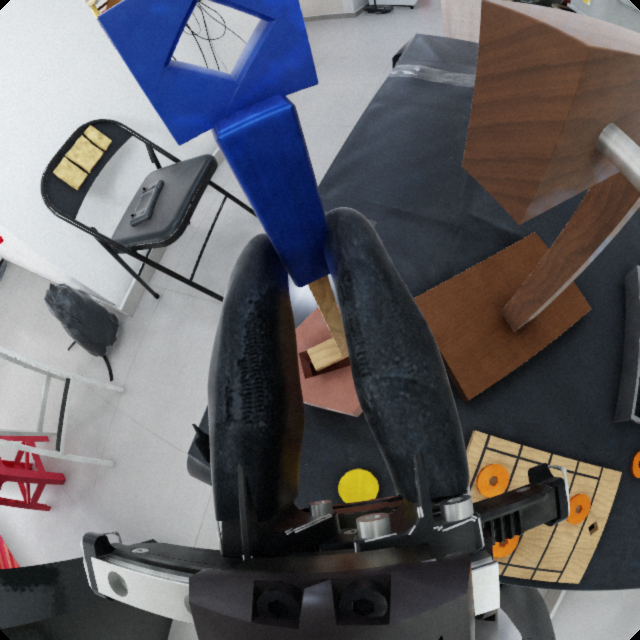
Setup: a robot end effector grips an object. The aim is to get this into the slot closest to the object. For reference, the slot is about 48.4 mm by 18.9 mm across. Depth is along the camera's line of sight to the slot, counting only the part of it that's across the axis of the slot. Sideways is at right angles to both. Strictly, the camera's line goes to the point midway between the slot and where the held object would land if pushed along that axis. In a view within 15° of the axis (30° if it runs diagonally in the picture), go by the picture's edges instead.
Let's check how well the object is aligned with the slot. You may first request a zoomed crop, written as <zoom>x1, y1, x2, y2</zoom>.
<zoom>170, 190, 470, 490</zoom>
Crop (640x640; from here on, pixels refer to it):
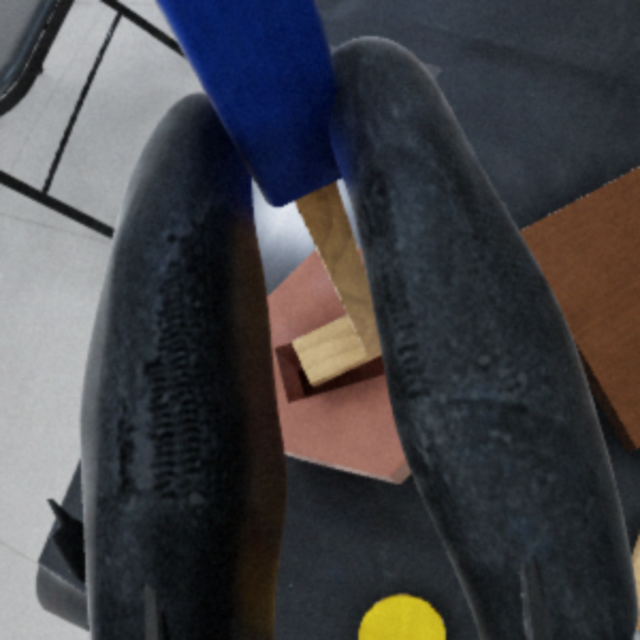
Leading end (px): (369, 334)
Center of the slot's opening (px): (353, 353)
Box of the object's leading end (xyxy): [294, 283, 445, 387]
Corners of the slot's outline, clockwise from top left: (274, 347), (418, 302), (436, 357), (288, 403)
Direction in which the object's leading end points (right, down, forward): [0.17, 0.34, 0.92]
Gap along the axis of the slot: 7.3 mm
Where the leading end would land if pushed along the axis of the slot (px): (372, 341)
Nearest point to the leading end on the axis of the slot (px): (350, 347)
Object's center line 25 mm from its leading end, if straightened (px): (357, 309)
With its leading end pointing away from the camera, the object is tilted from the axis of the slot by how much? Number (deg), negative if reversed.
1.4
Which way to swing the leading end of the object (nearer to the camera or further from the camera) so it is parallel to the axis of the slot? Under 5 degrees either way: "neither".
neither
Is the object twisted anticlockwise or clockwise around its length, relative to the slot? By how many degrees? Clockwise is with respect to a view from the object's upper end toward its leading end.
9.0 degrees anticlockwise
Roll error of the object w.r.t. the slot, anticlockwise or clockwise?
Anticlockwise
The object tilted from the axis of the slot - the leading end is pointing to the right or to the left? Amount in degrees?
0.7 degrees left
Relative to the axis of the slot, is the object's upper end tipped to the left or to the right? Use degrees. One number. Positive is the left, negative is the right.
-0.7
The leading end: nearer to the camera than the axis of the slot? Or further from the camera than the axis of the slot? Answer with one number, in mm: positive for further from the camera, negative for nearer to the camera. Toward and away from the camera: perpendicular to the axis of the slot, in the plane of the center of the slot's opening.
0.6
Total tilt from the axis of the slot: 1.6 degrees
